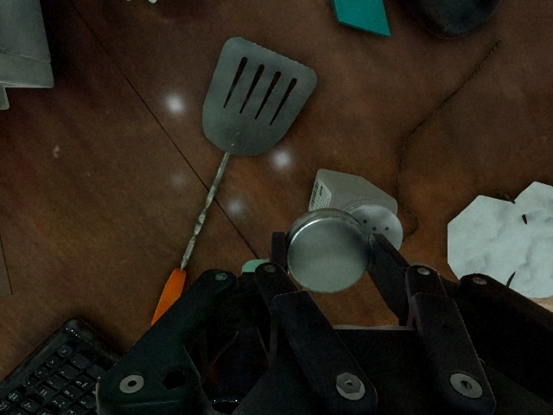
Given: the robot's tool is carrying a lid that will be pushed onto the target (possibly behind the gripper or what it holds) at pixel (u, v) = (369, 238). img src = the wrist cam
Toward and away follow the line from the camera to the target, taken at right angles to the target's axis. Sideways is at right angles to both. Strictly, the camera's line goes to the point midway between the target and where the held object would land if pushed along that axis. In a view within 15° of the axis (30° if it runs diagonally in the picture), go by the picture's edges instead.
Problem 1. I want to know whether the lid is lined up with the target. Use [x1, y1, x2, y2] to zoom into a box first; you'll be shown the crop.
[190, 140, 460, 410]
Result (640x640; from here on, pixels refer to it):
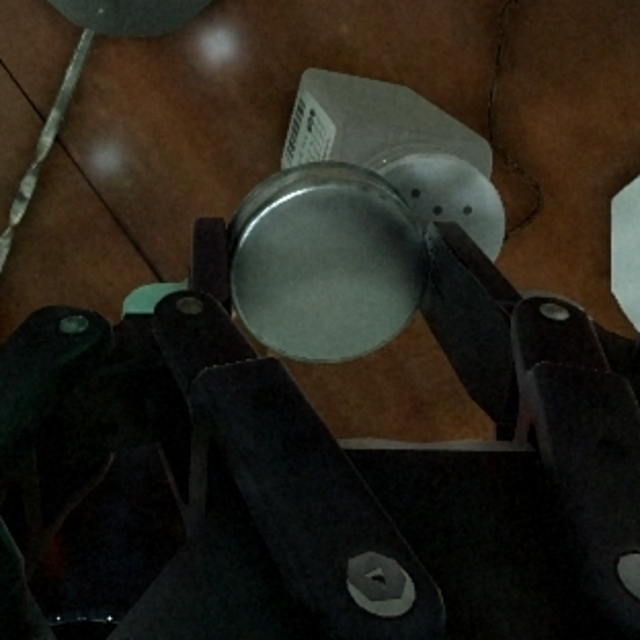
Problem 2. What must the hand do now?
Shift the lid 23.5 mm to the right and 15.4 mm further from the camera. Then push it straight on.
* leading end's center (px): (321, 254)
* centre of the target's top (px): (426, 234)
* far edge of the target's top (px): (460, 296)
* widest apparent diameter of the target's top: 164 px
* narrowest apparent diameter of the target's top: 143 px
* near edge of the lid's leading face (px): (272, 173)
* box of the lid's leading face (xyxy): [222, 159, 420, 341]
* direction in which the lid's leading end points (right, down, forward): [-0.01, -0.31, 0.95]
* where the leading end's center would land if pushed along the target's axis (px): (311, 229)
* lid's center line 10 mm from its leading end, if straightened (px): (328, 273)
